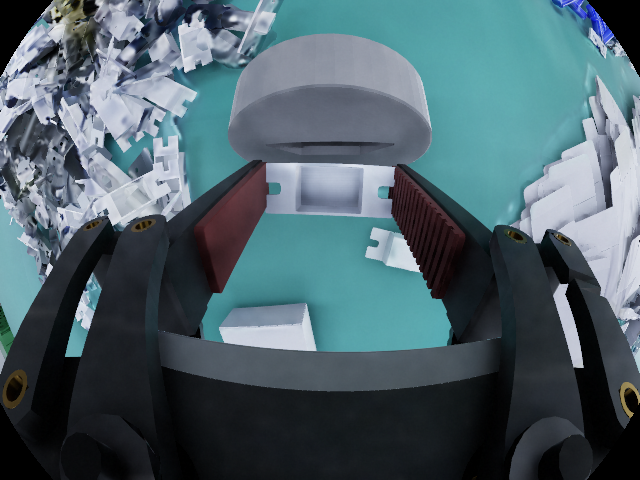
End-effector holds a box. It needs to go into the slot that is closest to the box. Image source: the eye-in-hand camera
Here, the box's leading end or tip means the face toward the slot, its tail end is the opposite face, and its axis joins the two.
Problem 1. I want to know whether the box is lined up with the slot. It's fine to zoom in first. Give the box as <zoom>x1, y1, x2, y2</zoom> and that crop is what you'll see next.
<zoom>200, 40, 430, 270</zoom>
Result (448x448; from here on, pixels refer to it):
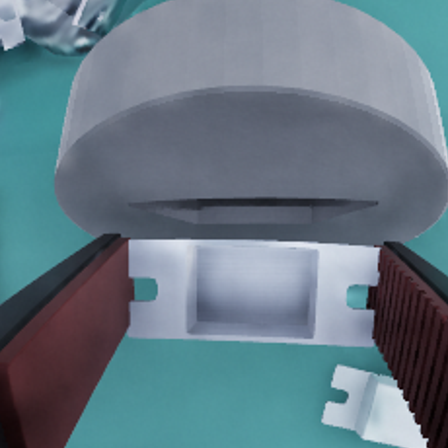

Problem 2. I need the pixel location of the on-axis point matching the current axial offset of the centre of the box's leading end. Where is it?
(253, 241)

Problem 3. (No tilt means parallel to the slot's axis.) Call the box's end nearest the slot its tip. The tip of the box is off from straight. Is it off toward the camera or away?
toward

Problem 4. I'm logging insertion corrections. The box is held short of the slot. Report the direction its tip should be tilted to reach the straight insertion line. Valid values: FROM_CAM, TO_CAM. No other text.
FROM_CAM

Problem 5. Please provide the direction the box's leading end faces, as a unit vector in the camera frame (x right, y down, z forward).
[0.02, -0.93, -0.37]

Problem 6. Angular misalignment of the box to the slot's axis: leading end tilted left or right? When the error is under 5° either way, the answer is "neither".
neither

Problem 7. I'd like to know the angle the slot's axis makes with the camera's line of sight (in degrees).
65

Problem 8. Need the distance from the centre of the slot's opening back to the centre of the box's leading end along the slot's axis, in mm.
8.5

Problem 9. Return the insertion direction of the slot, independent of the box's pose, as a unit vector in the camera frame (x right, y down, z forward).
[0.01, -1.00, 0.06]

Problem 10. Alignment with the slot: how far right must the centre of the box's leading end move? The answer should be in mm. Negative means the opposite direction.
-0.1

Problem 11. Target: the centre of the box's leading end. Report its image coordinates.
(253, 238)

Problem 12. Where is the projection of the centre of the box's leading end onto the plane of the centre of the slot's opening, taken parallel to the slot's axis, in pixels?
(253, 208)

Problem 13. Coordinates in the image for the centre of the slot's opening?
(253, 211)

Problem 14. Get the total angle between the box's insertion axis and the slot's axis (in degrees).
25
